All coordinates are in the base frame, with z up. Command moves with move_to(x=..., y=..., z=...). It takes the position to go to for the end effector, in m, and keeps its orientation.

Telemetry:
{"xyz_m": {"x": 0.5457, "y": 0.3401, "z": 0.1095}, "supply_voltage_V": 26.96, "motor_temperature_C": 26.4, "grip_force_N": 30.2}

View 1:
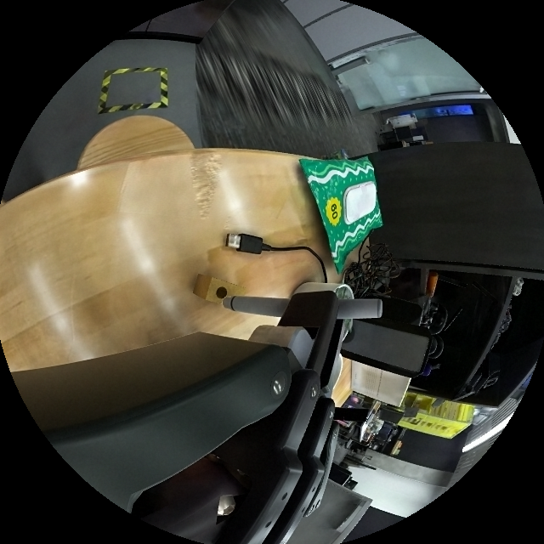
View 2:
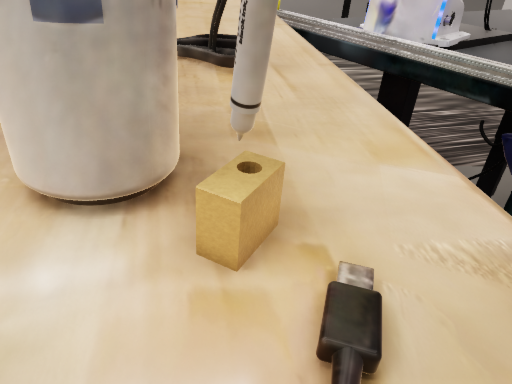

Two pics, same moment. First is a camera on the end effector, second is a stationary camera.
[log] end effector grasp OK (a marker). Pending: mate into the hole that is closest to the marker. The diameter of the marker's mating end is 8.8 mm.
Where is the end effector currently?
{"x": 0.5457, "y": 0.3401, "z": 0.1095}
